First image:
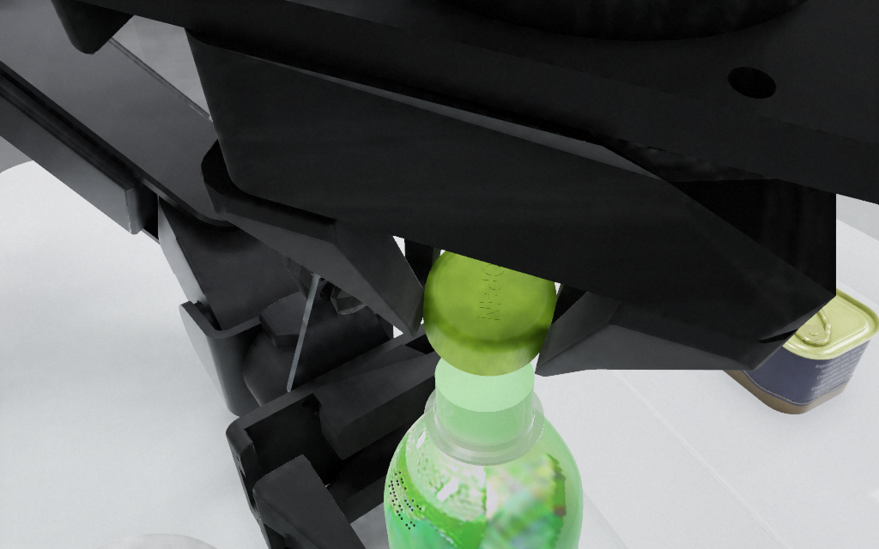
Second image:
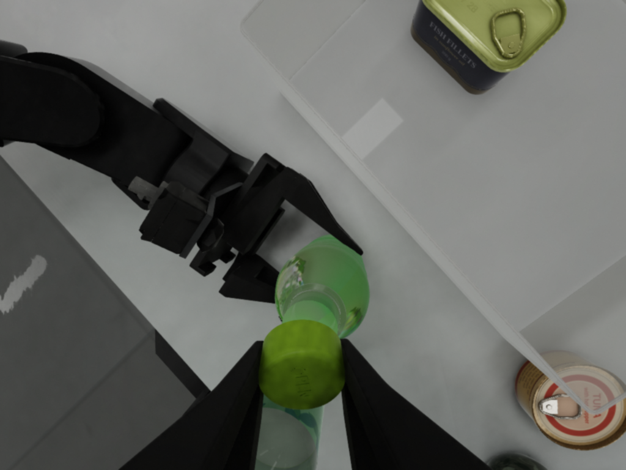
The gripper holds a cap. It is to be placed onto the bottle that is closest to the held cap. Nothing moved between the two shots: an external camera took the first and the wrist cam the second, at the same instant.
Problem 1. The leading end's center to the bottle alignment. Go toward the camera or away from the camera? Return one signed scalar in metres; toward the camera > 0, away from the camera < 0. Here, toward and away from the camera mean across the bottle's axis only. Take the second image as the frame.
+0.0003

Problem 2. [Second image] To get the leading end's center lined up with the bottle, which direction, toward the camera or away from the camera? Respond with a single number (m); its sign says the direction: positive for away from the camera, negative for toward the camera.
-0.0003

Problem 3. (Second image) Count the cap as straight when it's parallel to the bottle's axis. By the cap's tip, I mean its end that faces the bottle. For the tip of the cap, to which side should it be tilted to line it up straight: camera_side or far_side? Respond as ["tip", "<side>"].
["tip", "far_side"]

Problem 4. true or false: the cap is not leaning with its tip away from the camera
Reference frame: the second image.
true

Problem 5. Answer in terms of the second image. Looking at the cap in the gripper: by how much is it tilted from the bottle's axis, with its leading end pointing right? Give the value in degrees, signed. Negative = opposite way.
-15

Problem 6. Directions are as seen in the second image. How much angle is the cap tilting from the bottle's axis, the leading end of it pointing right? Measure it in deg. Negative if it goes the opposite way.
-15

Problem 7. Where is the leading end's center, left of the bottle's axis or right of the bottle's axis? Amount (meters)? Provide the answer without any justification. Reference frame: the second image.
0.0003 m right

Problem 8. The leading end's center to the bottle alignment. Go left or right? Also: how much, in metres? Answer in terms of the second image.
0.0003 m left
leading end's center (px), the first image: (486, 317)
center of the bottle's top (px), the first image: (484, 373)
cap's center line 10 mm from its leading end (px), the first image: (489, 296)
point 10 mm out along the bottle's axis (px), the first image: (485, 345)
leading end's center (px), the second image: (302, 350)
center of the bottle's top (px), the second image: (309, 328)
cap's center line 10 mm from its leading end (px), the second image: (302, 373)
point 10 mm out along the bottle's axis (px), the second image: (305, 338)
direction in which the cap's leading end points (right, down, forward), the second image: [-0.03, -0.42, 0.91]
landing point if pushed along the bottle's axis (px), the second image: (309, 328)
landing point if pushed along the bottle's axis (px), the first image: (484, 374)

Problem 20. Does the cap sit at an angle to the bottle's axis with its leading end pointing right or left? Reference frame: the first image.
left
